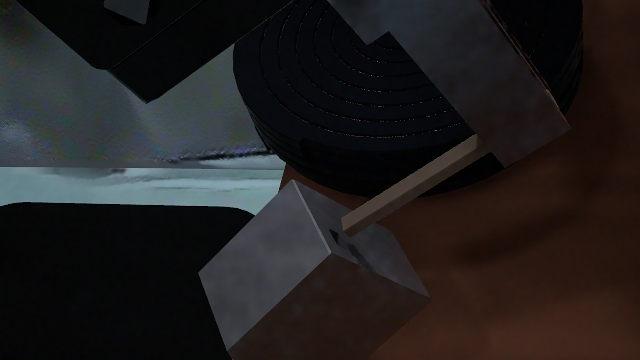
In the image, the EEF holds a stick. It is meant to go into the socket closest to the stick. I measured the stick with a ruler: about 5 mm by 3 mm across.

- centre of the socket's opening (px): (337, 239)
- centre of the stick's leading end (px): (345, 227)
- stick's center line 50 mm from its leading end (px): (527, 114)
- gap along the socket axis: 2.2 mm
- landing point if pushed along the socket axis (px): (339, 234)
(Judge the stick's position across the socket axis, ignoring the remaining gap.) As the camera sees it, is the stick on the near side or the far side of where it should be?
the far side
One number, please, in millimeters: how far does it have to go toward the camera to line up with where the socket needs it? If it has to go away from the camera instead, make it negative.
+3.6 mm
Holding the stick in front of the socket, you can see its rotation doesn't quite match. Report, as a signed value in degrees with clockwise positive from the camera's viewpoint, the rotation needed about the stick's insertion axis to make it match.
-13 degrees
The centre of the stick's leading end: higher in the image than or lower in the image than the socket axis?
higher
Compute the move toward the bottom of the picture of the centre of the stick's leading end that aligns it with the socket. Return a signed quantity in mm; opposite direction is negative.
+0.6
